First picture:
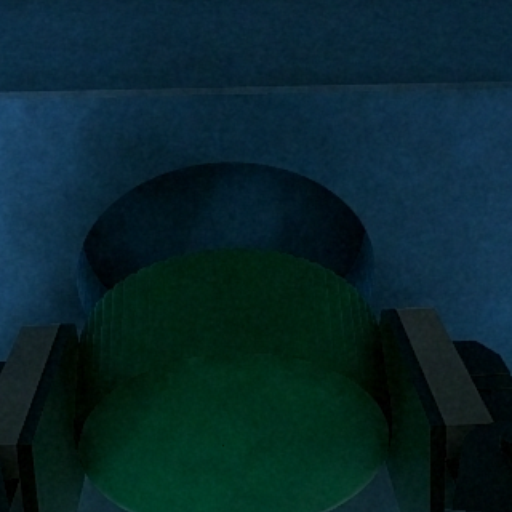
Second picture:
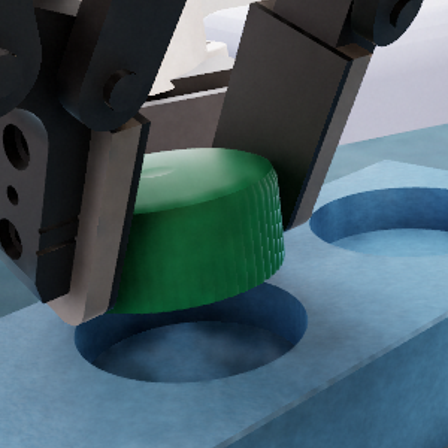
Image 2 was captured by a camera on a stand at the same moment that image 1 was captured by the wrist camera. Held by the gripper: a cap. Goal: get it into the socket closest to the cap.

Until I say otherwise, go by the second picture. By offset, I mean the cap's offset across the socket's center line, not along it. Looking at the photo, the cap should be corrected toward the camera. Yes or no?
Yes

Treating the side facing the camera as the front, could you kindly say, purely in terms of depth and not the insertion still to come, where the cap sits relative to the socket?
Behind it

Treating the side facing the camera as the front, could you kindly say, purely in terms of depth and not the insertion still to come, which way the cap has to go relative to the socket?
Toward the front

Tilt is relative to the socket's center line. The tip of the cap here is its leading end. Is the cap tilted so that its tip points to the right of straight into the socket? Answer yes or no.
yes

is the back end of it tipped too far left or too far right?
left

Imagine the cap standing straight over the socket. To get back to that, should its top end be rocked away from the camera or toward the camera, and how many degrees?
Toward the camera, 4 degrees.

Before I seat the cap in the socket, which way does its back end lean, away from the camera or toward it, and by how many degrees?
Away from the camera, by 4 degrees.

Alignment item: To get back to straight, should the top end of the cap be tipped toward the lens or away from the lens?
The top end should be tipped 4° toward the lens.

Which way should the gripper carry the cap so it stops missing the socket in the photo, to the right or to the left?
It should carry it to the right.
